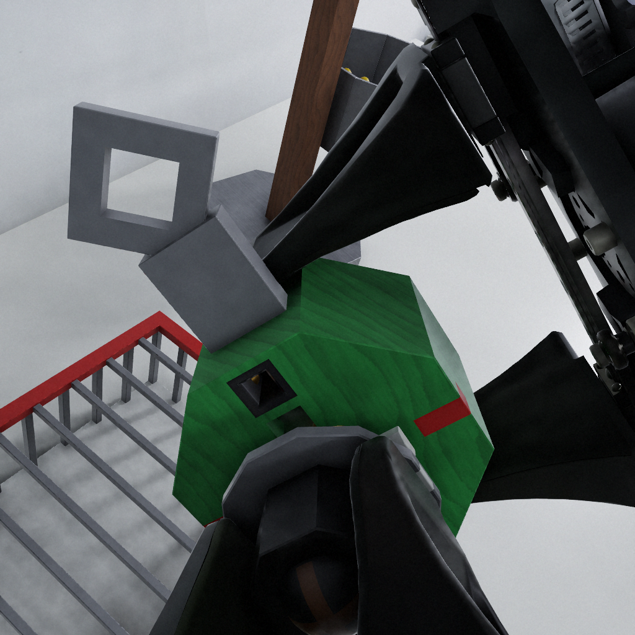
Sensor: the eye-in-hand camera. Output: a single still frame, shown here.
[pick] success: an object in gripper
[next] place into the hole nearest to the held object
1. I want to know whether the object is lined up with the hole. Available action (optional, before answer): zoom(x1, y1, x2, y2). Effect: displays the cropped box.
zoom(110, 255, 490, 635)
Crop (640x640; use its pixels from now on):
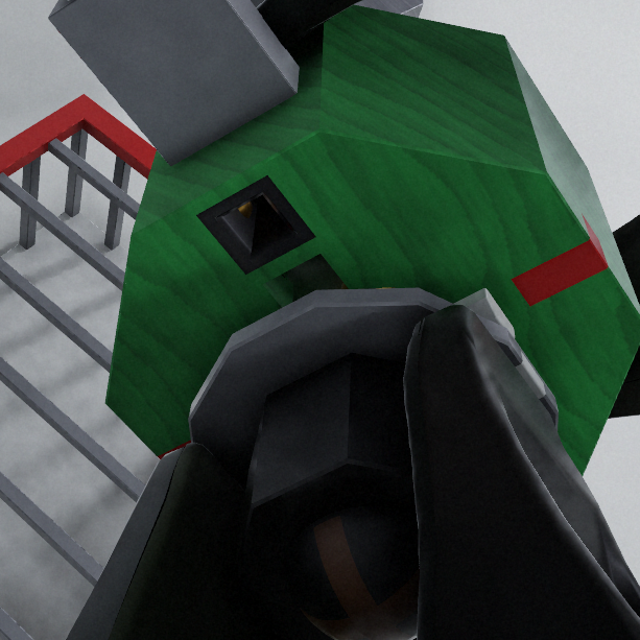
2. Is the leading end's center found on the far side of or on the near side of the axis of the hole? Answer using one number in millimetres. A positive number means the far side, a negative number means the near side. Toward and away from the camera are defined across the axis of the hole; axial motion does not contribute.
-5
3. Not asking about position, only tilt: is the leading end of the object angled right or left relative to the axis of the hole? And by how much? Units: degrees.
Right, 2 degrees
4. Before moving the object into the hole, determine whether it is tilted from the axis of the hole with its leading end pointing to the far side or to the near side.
Far side
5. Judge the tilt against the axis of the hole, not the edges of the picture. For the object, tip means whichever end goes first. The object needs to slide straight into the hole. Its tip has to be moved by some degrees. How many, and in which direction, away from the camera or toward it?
3 degrees, toward the camera.
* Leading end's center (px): (374, 364)
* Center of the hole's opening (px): (371, 365)
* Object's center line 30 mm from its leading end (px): (372, 556)
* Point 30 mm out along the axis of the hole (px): (378, 556)
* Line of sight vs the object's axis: 38 degrees
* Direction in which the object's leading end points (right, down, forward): [0.03, -0.42, 0.91]
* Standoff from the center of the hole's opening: 6 mm
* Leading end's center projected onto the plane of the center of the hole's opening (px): (373, 333)
